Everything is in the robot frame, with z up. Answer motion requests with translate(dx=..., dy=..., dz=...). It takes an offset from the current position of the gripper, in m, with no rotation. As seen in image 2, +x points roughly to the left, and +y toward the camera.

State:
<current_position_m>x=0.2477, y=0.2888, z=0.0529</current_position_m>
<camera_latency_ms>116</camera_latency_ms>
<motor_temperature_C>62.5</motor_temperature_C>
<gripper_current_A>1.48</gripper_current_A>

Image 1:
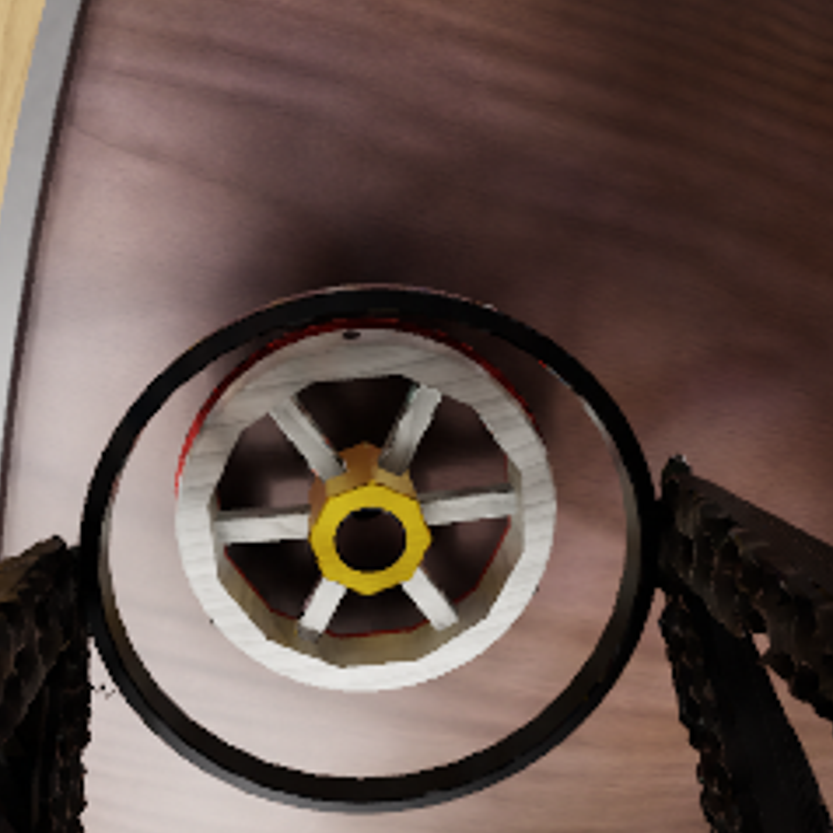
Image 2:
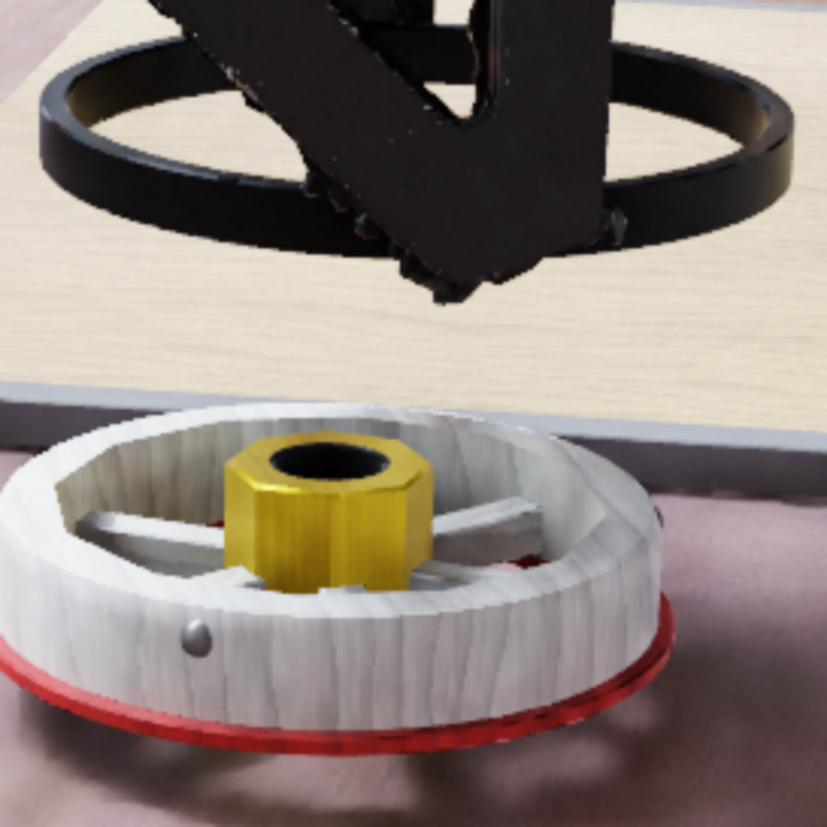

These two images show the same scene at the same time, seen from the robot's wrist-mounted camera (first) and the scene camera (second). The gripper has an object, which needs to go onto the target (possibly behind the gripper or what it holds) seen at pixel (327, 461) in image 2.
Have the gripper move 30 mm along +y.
translate(dx=0.0000, dy=0.0300, dz=0.0000)
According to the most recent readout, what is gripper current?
1.48 A
